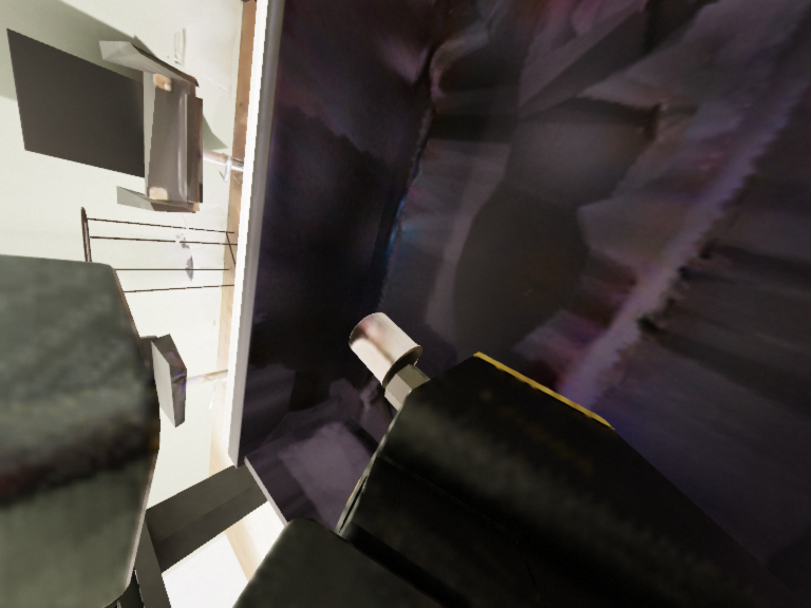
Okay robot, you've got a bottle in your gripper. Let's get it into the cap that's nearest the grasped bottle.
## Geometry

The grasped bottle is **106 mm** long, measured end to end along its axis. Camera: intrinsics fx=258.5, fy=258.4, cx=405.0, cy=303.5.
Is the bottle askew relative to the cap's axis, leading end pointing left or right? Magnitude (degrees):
left, 2 degrees
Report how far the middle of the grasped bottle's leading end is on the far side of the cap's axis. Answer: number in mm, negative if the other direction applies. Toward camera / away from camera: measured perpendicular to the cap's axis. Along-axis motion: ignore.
-1.7
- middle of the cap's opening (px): (403, 367)
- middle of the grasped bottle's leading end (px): (400, 380)
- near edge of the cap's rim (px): (398, 361)
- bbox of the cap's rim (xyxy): [386, 350, 418, 383]
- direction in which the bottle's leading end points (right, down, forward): [-0.68, -0.52, 0.51]
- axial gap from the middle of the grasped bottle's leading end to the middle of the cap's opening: 3.5 mm
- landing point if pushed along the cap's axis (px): (394, 374)
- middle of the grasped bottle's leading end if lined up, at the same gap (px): (408, 372)
